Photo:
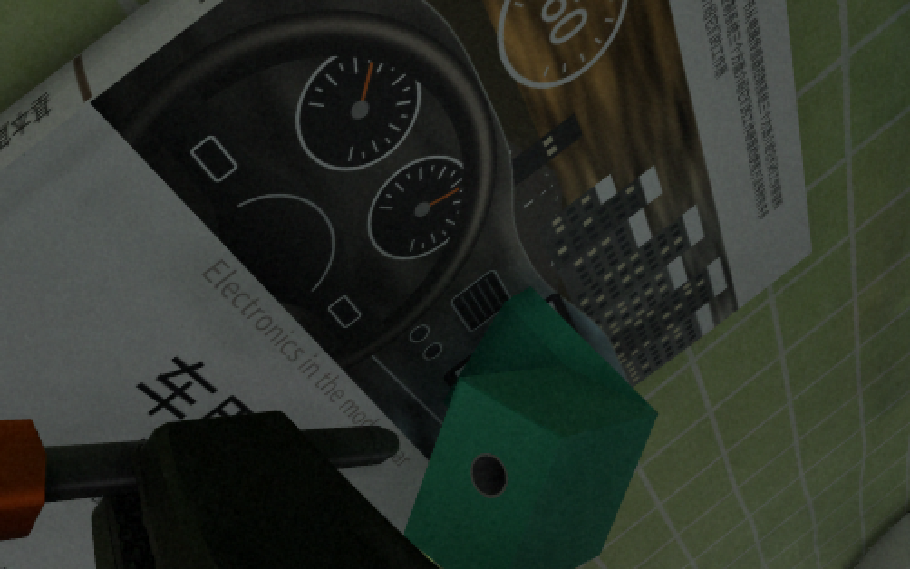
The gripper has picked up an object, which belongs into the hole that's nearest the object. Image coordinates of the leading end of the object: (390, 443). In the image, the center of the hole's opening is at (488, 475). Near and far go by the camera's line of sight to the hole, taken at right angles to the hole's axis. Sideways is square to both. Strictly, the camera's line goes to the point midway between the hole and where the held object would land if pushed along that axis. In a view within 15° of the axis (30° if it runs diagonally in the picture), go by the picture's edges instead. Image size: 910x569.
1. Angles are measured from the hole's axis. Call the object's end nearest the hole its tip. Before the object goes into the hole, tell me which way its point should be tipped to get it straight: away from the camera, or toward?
Away
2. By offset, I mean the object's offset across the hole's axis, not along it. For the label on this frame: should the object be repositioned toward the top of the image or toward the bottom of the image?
Bottom
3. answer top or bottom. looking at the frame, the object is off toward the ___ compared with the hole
top
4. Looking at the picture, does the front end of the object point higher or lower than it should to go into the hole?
lower
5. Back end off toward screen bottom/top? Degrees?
Toward screen top, 3.9°
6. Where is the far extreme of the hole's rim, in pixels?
(473, 478)
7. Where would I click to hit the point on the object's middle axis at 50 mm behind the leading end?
(105, 469)
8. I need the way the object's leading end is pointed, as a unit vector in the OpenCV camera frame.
[0.70, 0.11, 0.71]
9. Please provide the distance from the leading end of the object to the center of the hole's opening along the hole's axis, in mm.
29 mm
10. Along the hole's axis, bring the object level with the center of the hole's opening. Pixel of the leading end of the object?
(487, 424)
